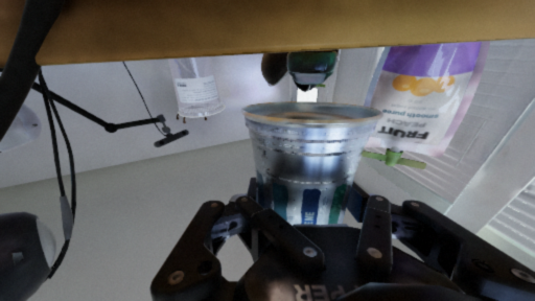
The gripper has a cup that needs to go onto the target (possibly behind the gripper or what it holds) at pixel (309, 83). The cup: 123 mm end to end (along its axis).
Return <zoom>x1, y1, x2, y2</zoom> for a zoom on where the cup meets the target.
<zoom>210, 0, 450, 240</zoom>
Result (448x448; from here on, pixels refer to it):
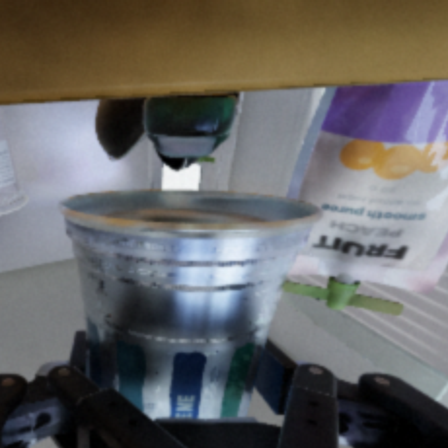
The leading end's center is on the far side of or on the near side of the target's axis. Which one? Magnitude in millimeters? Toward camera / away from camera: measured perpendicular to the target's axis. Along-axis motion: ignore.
Hard to tell from this view: probably between 6 mm to the near side and 9 mm to the far side. A closer look or another angle would help.
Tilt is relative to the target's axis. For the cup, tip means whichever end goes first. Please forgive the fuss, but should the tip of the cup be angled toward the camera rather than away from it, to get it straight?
Yes
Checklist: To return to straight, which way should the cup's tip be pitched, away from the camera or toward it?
The tip should be pitched 11.1° toward the camera.
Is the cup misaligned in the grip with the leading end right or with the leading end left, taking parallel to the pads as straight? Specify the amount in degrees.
0.0 degrees
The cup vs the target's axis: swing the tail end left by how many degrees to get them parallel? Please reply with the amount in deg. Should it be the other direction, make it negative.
0.3
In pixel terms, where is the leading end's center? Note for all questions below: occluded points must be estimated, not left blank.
(180,200)
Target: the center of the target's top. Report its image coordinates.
(185,155)
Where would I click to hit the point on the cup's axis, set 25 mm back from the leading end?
(175,260)
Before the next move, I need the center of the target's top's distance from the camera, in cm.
13.1 cm
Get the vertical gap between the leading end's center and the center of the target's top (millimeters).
17
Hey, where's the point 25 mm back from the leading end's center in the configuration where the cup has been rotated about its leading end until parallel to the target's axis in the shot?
(175,256)
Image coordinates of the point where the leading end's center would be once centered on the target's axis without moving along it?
(181,200)
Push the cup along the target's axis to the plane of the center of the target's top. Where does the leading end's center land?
(184,155)
